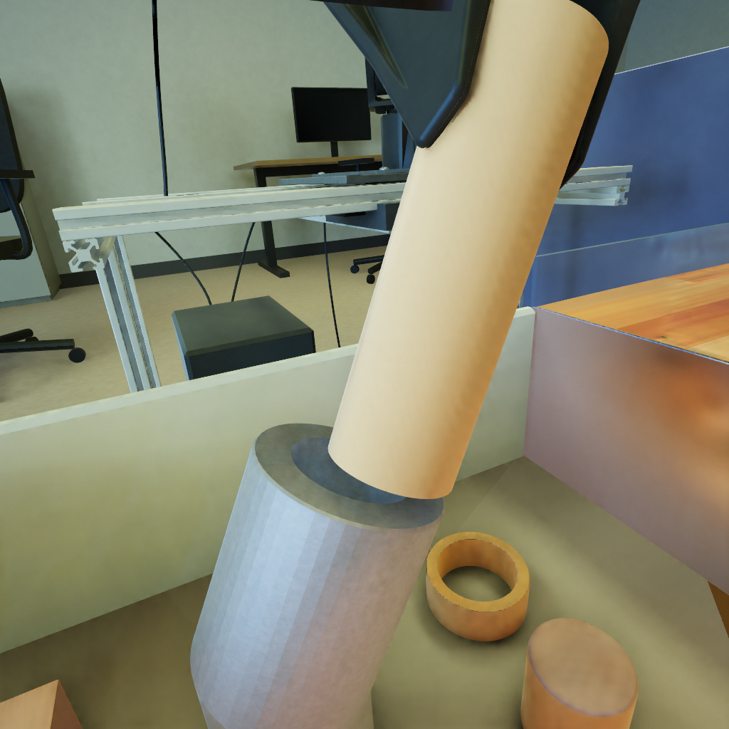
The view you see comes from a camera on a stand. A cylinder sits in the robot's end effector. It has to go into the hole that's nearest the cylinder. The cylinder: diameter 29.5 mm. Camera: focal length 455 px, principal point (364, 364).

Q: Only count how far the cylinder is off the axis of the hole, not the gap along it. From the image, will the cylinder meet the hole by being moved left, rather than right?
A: Yes

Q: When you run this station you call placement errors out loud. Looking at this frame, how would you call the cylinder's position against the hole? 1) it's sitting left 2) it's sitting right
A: 2

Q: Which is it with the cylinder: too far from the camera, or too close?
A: Too close to the camera, 5.3 mm.

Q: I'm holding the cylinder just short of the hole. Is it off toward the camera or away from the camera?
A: It's off toward the camera.

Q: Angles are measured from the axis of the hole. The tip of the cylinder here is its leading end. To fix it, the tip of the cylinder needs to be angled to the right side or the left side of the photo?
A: It needs to be angled to the left side.
